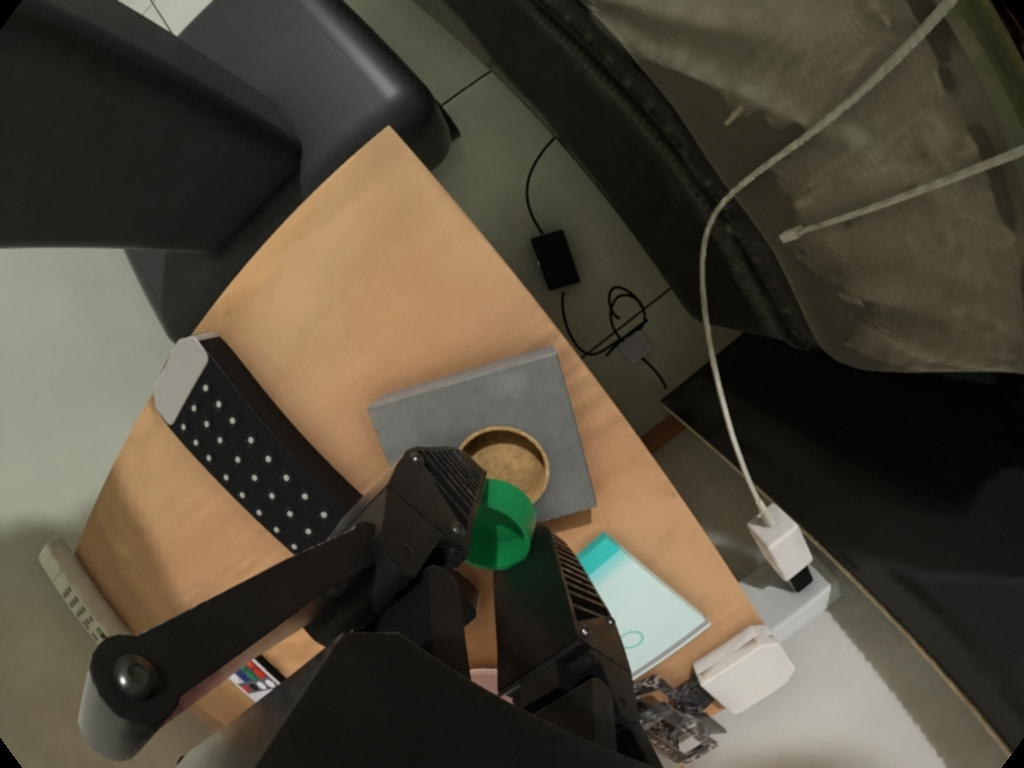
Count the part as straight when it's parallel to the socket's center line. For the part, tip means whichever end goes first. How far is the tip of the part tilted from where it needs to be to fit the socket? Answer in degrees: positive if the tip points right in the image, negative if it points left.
+8°

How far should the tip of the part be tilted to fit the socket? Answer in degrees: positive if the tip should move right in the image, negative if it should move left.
-8°

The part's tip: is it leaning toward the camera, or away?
toward

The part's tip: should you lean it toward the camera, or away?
away

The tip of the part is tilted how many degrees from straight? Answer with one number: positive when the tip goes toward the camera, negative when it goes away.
+11°

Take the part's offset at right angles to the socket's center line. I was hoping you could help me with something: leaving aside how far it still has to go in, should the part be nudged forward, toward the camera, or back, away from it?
forward
